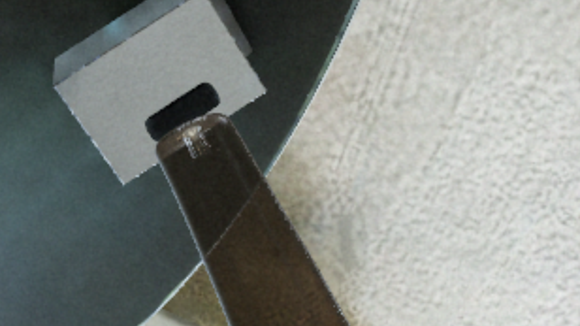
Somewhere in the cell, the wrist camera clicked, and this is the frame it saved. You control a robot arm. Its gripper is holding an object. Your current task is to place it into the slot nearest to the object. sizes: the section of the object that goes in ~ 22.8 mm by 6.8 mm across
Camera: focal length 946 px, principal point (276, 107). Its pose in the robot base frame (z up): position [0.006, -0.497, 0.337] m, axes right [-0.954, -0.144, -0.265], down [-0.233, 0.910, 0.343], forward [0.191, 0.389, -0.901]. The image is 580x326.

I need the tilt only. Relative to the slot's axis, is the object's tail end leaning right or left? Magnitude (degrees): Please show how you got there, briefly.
Leading end at (189, 130)
50 mm back along its center line: (223, 196)
If it were straight, that would be at (215, 180)
The difference has a component of 8.0 px right
At about 4.25 px/mm, that's 8.0 / 4.25 = 1.9 mm
Its tail end leans asin(1.9 / 50) = 2° that way, so its leading end points left
Answer: Right, 2 degrees
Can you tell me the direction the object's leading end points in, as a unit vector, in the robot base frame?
[0.48, 0.14, -0.87]
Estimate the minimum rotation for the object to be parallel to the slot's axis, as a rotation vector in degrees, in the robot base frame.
[4, 3, 2]
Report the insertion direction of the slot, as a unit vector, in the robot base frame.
[0.43, 0.21, -0.88]
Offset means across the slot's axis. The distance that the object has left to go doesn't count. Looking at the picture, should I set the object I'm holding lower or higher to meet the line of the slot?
lower
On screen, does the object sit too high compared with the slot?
Yes
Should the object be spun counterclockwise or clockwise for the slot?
Counterclockwise
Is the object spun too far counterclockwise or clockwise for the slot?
Clockwise
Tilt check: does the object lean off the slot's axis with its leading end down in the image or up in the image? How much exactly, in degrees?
Up, 5 degrees
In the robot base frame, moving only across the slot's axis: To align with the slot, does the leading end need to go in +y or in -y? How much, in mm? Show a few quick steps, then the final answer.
Move right ≈ 1.8 mm, along [-0.88, -0.10, -0.46]
Move down in the image ≈ 1.7 mm, along [-0.19, 0.97, 0.14]
y: 1.8 × -0.1 + 1.7 × 0.97 = 1.5 mm
Answer: +y, 1.5 mm
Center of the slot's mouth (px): (182, 112)
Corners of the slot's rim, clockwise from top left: (140, 122), (208, 78), (223, 102), (156, 145)
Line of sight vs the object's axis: 20 degrees
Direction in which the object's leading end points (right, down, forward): [-0.25, -0.28, 0.93]
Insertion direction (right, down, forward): [-0.21, -0.21, 0.95]
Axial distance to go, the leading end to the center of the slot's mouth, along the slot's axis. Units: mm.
Hard to tell from nearly end-on: probably 22 to 53 mm. A look from the side would settle it.
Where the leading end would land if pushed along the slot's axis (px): (176, 107)
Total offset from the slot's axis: 2.5 mm
